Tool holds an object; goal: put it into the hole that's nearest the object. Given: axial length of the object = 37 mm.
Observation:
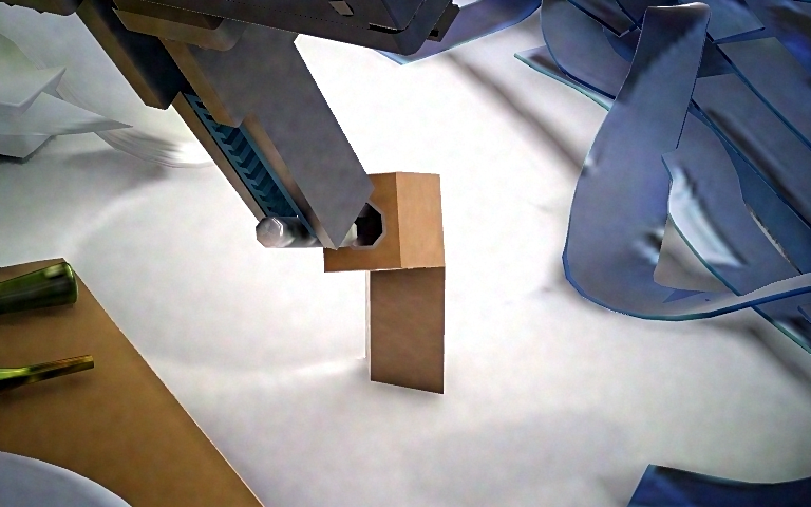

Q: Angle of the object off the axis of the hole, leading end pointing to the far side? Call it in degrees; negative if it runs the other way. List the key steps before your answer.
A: Leading end at (345, 232)
30 mm back along its center line: (284, 232)
If it were straight, that would be at (286, 232)
The difference has a component of 2.3 px to the far side
At about 4.27 px/mm, that's 2.3 / 4.27 = 0.5 mm
Its back end leans asin(0.5 / 30) = 1° that way, so its leading end points to the near side
Final answer: -1

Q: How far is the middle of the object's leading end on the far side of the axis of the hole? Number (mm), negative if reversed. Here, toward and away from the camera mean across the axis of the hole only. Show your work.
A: Leading end at (345, 232), hole at (361, 224)
Gap along the axis ≈ 2.7 mm
Pushed straight in, it lands at (350, 232)
Its miss has a component of 11.0 px to the far side
Scale that way ≈ 4.07 px/mm
Offset = 11.0 / 4.07 = 2.7 mm
Final answer: 2.7
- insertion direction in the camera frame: [0.39, -0.01, 0.92]
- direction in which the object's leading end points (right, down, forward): [0.40, -0.01, 0.91]
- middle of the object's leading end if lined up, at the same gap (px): (356, 224)
